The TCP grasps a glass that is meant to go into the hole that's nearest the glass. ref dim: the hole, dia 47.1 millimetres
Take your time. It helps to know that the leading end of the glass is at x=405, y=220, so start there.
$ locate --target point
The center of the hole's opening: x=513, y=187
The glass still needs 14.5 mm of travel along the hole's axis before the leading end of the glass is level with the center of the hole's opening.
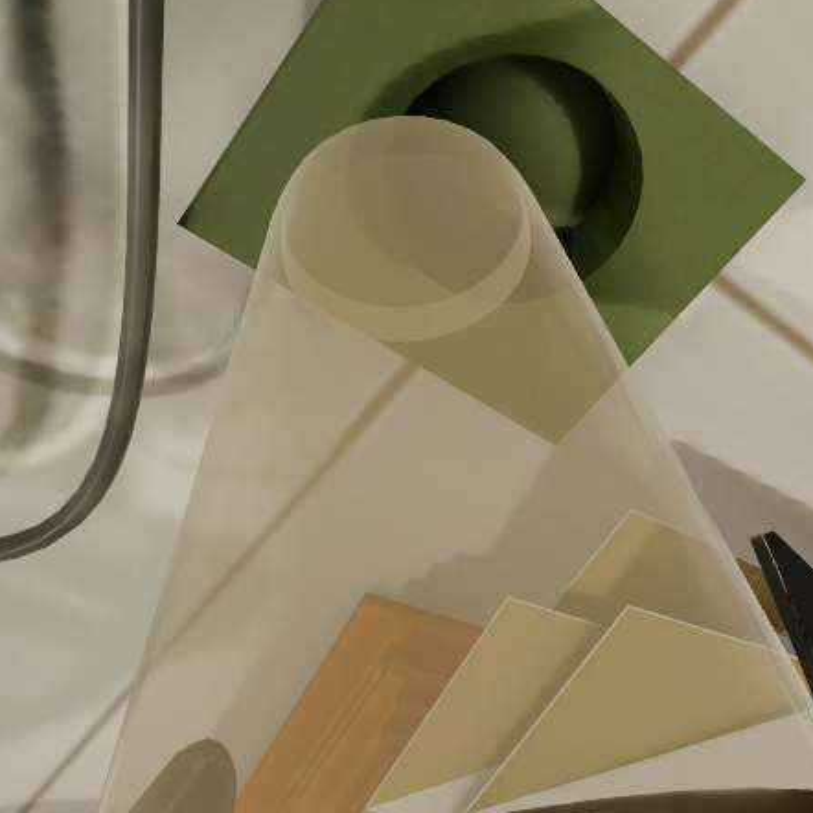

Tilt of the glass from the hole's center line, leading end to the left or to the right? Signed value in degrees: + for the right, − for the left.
-2.3
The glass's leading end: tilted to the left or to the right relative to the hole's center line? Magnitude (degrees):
2.3° left
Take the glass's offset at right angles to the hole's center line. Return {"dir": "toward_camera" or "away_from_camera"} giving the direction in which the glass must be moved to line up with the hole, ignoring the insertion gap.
{"dir": "away_from_camera"}
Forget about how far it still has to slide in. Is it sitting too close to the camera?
Yes
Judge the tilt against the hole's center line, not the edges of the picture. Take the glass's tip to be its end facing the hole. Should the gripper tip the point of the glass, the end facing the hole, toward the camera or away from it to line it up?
Away from it
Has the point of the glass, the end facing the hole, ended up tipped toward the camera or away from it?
Toward the camera
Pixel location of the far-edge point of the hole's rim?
x=526, y=302
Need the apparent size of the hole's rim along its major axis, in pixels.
263
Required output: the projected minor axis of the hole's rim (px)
246
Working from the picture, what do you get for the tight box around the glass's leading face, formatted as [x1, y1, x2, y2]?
[279, 113, 526, 307]
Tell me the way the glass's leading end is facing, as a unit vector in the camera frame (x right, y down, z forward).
[-0.15, -0.68, 0.72]
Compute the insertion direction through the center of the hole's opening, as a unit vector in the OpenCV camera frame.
[-0.09, -0.45, 0.89]
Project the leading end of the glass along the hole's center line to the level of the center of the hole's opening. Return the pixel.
x=406, y=189
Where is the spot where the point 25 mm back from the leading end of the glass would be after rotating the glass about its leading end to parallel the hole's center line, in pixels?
x=403, y=291
